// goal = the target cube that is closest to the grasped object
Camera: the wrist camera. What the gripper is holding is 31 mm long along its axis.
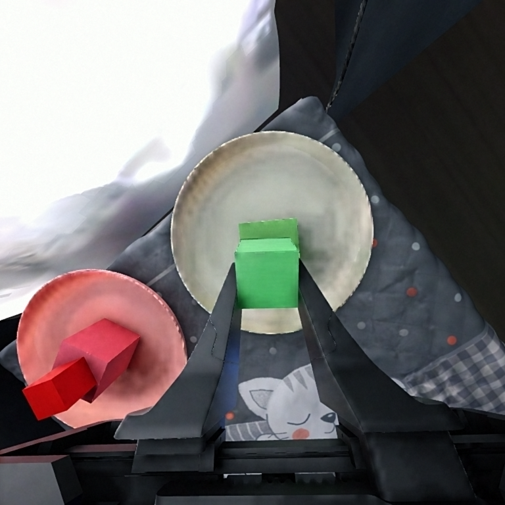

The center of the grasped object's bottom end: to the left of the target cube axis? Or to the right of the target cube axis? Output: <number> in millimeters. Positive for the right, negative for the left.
-3.5
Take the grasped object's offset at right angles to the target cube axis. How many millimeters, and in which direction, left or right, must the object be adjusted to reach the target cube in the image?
3.5 mm, right
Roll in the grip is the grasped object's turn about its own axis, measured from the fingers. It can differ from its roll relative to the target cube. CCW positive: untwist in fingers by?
+3.1°
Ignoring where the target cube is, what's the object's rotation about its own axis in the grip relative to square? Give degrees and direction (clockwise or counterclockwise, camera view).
3.1° clockwise
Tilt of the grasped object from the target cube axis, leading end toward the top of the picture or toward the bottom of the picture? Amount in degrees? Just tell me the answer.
up, 9.7 deg
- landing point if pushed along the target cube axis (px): (265, 253)
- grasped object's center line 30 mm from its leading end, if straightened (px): (265, 270)
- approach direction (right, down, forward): [0.06, -0.11, 0.99]
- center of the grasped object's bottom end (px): (265, 261)
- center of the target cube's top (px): (269, 249)
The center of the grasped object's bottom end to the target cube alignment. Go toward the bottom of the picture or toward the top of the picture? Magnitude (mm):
up, 3.5 mm
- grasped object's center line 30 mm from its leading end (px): (267, 280)
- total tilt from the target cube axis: 9.8 deg
